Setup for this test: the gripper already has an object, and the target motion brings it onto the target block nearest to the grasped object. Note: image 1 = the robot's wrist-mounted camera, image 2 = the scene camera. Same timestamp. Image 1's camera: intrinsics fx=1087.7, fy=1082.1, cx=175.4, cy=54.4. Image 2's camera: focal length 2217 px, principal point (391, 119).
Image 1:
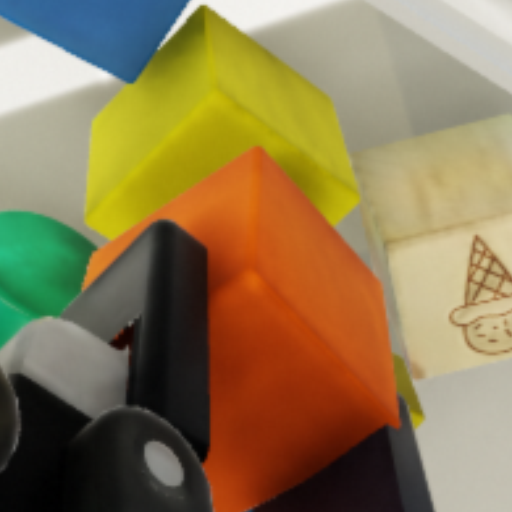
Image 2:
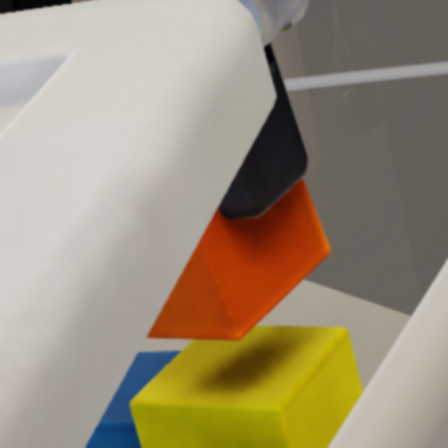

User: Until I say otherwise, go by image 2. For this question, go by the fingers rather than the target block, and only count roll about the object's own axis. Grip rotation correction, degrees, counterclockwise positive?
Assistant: +9°
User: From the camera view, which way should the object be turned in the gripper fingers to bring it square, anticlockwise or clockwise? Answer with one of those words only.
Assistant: anticlockwise
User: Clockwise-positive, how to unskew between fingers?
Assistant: -9°
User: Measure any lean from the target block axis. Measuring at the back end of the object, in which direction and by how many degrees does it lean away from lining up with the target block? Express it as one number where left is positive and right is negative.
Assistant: +7°
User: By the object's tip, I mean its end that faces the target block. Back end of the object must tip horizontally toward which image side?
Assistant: Right
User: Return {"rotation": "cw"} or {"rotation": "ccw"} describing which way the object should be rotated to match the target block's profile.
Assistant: {"rotation": "ccw"}
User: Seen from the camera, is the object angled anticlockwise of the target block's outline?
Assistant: No
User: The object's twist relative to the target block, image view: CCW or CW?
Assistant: CW
